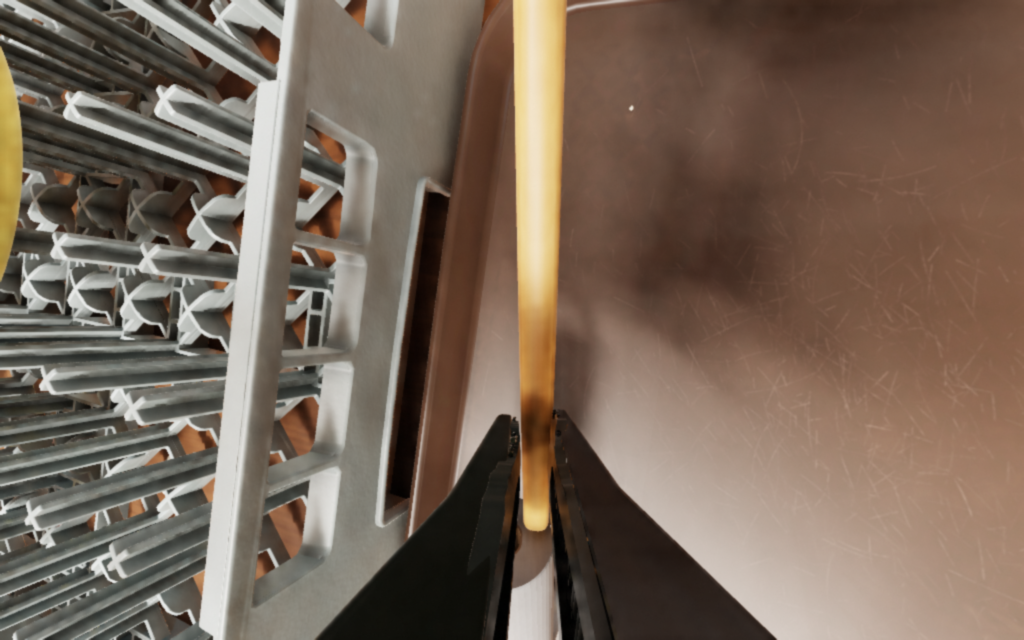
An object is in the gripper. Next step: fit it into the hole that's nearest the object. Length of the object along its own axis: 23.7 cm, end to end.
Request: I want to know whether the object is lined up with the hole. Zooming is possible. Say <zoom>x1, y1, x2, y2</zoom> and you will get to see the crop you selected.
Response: <zoom>430, 400, 610, 580</zoom>
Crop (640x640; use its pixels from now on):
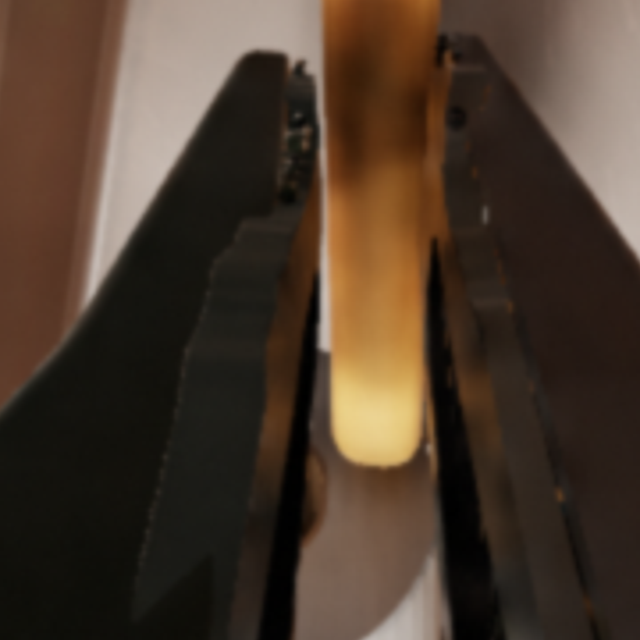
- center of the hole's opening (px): [260, 491]
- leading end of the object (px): [377, 431]
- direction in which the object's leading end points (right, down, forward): [0.02, 0.86, 0.51]
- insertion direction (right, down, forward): [0.04, 0.87, 0.49]
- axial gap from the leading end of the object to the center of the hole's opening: 0.1 mm
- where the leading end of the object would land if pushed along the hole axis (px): [377, 432]

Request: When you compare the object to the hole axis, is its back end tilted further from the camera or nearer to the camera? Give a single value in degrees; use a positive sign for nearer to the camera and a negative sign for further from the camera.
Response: 1

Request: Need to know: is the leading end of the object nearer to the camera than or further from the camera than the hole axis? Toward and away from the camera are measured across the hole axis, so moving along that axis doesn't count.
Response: further
